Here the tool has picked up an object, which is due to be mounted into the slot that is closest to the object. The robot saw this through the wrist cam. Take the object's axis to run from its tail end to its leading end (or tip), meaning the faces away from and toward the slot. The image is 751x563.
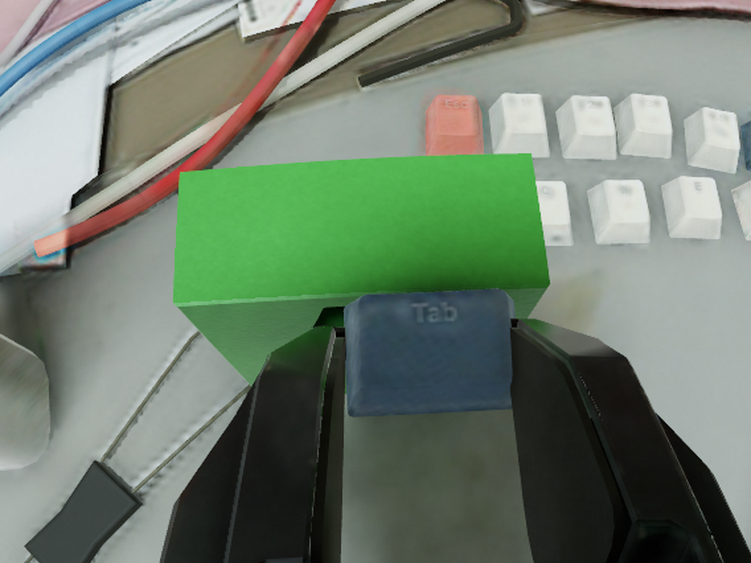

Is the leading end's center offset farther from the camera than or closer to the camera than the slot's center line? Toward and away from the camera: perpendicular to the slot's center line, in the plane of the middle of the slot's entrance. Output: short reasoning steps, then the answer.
Leading end at (431, 294), slot at (397, 314)
Gap along the axis ≈ 1.1 mm
Pushed straight in, it lands at (430, 287)
Its miss has a component of 24.9 px closer to the camera
Scale that way ≈ 1.85 px/mm
Offset = 24.9 / 1.85 = 13.5 mm
=> Closer
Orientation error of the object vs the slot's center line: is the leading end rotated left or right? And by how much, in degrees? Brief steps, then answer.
Leading end at (431, 294)
10 mm back along its center line: (435, 357)
If it were straight, that would be at (435, 356)
The difference has a component of 0.4 px left
At about 6.55 px/mm, that's 0.4 / 6.55 = 0.1 mm
Its tail end leans asin(0.1 / 10) = 1° that way, so its leading end points right
=> Right, 1°
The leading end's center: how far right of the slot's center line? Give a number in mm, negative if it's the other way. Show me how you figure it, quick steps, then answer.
Leading end at (431, 294), slot at (397, 314)
Gap along the axis ≈ 1.1 mm
Pushed straight in, it lands at (430, 287)
Its miss has a component of 35.0 px right
Scale that way ≈ 6.04 px/mm
Offset = 35.0 / 6.04 = 5.8 mm
=> 5.8
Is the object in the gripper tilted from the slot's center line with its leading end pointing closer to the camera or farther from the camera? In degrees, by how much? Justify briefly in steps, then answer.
Leading end at (431, 294)
10 mm back along its center line: (435, 357)
If it were straight, that would be at (435, 356)
The difference has a component of 1.0 px farther from the camera
At about 1.51 px/mm, that's 1.0 / 1.51 = 0.7 mm
Its tail end leans asin(0.7 / 10) = 4° that way, so its leading end points closer to the camera
=> Closer, 4°
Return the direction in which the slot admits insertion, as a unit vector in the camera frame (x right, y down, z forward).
[-0.04, -0.97, 0.25]
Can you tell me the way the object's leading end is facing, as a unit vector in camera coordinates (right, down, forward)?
[-0.04, -0.98, 0.19]
